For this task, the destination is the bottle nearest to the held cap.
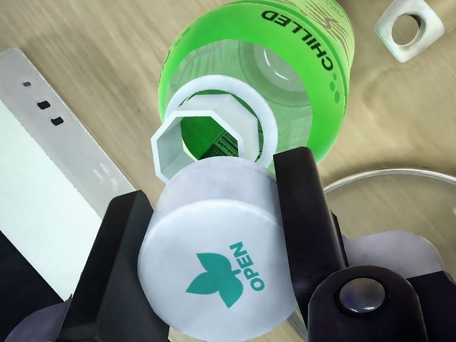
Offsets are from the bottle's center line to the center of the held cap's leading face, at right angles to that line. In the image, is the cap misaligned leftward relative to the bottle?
No
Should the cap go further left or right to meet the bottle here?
left
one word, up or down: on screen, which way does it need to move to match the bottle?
up
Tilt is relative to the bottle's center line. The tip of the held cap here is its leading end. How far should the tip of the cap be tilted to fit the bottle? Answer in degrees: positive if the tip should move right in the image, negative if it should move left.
+12°
